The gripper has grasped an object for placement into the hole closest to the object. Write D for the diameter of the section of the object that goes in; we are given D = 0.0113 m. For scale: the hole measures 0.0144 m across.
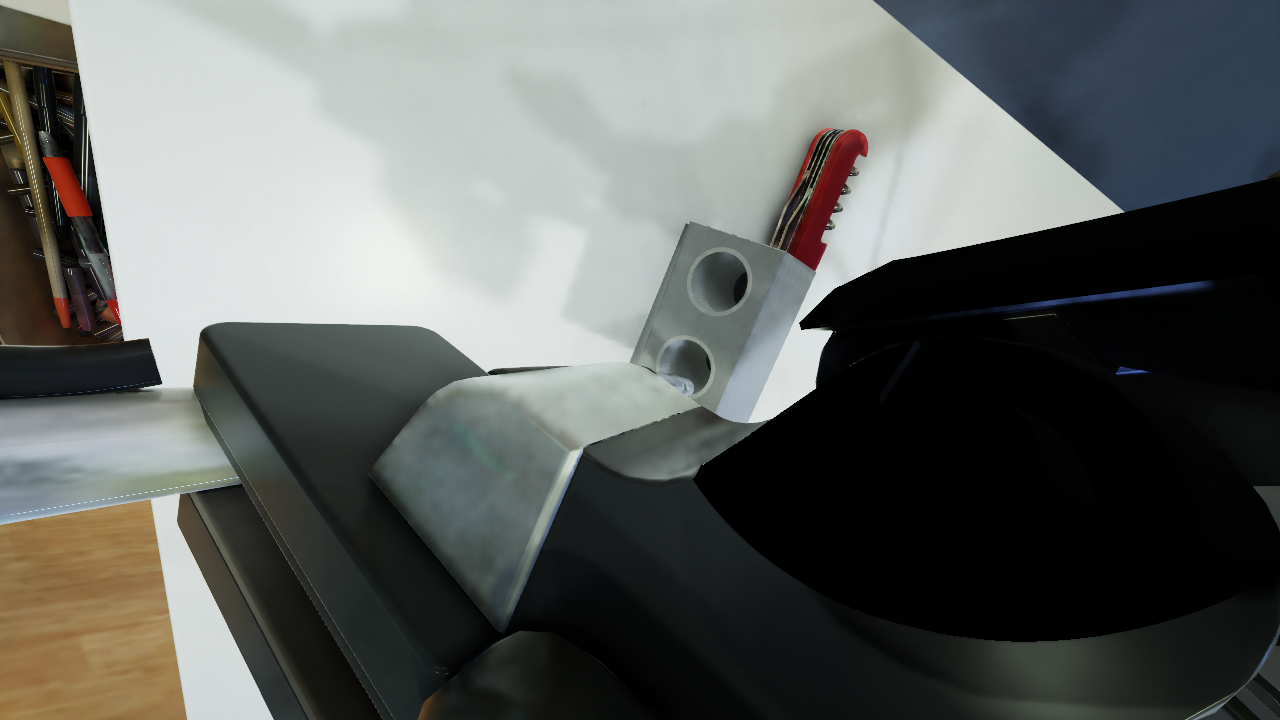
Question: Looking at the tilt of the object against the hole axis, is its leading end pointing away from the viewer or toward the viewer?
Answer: Toward
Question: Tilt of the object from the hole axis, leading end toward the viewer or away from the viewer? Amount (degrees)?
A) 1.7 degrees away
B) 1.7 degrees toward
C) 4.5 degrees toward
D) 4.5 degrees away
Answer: C
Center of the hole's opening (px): (684, 367)
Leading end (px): (686, 387)
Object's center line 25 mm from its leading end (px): (626, 393)
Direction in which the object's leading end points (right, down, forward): [0.59, 0.00, 0.81]
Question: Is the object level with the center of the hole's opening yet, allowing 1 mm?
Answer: Yes
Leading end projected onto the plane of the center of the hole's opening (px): (688, 386)
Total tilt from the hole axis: 6.7 degrees
